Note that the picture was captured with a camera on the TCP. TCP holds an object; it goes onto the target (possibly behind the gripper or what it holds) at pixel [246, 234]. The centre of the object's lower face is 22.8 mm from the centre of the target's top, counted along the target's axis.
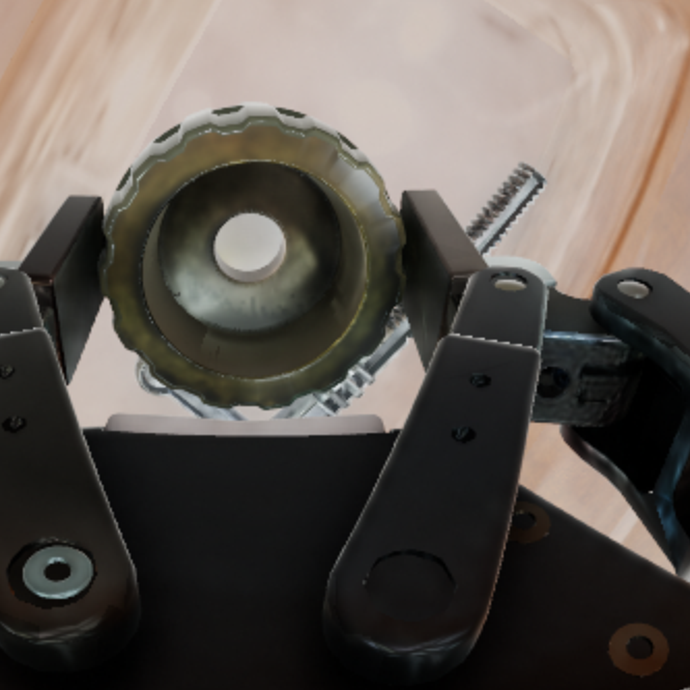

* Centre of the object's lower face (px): (247, 237)
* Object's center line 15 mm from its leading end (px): (251, 254)
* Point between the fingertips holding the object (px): (256, 231)
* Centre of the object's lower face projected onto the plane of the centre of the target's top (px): (242, 215)
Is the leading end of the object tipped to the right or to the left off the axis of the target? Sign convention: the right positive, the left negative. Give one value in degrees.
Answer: 0
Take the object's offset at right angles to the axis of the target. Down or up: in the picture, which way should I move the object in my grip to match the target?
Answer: down
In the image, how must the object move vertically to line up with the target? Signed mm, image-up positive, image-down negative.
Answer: -5 mm
